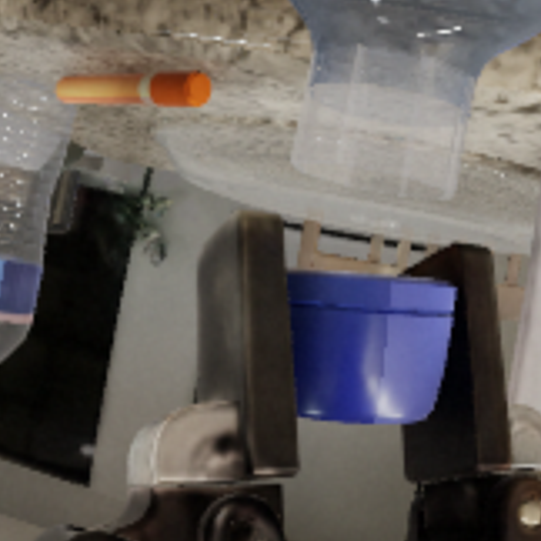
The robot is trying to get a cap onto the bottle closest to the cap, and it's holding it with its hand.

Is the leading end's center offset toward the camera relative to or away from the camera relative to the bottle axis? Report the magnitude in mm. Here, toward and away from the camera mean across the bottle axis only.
Can't tell exactly from this view: somewhere between 2.0 mm away and 18.0 mm away. I'd look again from closer, or from another side.
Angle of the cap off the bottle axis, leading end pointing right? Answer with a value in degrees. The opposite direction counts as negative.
-7
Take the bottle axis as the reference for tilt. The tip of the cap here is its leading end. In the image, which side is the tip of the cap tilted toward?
Left
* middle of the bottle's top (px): [373, 181]
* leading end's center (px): [355, 275]
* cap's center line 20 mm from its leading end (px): [346, 401]
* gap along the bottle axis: 14.2 mm
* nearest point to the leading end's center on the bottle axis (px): [355, 274]
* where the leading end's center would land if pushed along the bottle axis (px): [372, 187]
